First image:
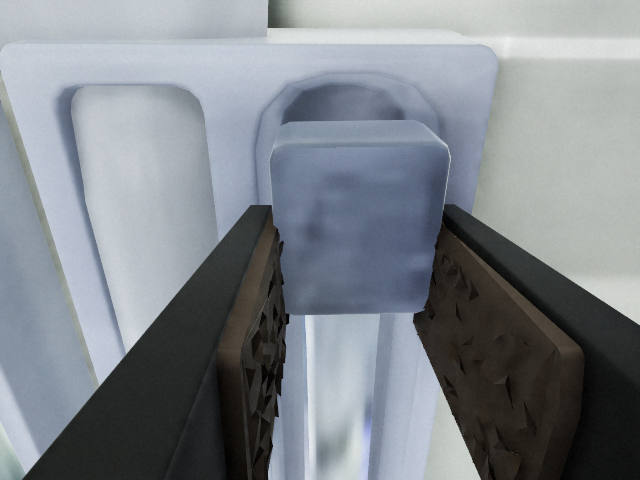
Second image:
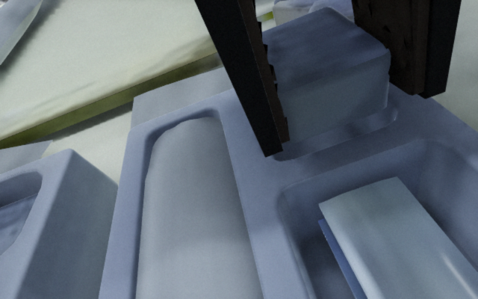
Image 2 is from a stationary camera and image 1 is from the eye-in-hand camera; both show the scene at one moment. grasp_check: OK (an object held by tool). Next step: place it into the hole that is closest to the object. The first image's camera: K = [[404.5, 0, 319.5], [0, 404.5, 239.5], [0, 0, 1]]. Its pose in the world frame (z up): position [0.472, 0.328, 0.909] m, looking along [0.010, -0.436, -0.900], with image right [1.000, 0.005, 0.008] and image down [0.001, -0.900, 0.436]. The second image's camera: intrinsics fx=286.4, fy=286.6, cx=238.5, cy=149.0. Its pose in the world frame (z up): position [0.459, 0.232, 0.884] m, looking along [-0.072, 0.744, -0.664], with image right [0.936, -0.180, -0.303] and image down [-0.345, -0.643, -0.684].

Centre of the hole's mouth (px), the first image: (348, 186)
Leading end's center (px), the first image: (349, 199)
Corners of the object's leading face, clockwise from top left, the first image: (276, 120), (426, 118), (409, 265), (285, 267)
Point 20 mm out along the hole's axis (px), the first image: (356, 225)
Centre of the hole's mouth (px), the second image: (312, 104)
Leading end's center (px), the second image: (312, 97)
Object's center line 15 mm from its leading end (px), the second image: (306, 51)
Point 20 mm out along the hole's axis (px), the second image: (301, 42)
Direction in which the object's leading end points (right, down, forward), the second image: [0.29, 0.66, 0.70]
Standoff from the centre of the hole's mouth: 3.5 mm
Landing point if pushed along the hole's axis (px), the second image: (314, 107)
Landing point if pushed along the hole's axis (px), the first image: (348, 194)

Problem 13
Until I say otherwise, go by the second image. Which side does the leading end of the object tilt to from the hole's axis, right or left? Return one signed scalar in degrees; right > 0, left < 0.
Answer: -1

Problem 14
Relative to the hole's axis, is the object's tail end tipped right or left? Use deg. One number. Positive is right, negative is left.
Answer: 1

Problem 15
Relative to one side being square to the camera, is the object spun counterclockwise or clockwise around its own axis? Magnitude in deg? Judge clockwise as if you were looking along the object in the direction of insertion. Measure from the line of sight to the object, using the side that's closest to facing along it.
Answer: Counterclockwise, 18°

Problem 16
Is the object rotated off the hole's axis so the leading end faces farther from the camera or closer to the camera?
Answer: Farther

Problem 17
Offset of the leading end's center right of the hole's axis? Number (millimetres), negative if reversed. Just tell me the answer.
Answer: 0.5

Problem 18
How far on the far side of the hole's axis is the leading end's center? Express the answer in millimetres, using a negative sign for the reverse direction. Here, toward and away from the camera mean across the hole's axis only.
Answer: -1.5

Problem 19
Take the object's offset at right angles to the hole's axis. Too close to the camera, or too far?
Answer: Too close.

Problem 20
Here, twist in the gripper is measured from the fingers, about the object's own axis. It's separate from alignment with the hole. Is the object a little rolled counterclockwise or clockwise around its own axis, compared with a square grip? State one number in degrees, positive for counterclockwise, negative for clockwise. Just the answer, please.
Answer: 1
